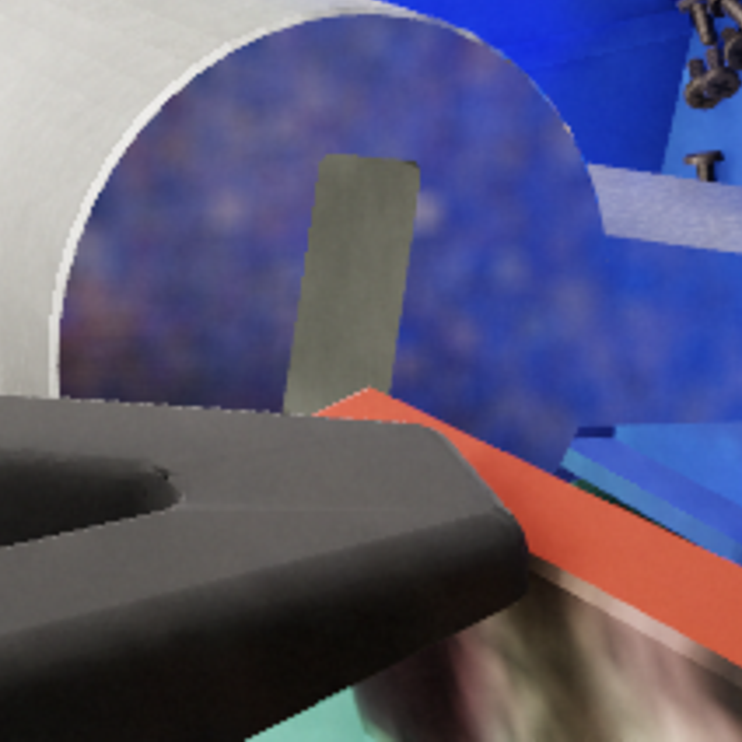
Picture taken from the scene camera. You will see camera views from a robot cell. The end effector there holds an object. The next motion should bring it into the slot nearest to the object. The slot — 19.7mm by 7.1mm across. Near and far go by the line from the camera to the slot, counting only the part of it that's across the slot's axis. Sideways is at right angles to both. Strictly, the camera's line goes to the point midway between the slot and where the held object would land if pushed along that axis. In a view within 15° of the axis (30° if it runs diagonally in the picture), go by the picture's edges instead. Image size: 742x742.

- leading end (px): [364, 556]
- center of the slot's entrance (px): [348, 319]
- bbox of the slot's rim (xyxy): [271, 152, 423, 485]
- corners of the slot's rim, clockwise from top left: [321, 152], [423, 161], [376, 485], [271, 483]
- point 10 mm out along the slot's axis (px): [423, 366]
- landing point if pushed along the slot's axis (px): [303, 506]
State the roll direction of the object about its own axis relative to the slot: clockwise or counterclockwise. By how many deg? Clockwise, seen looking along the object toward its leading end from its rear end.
counterclockwise, 24 degrees
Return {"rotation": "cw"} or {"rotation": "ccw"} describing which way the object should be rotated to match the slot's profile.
{"rotation": "cw"}
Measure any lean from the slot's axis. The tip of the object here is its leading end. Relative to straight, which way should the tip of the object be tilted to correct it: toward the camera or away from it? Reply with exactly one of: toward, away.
away
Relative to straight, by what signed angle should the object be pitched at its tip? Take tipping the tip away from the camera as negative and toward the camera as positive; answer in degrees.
-2°
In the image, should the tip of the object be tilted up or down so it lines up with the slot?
up
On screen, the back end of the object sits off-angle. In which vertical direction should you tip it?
Down
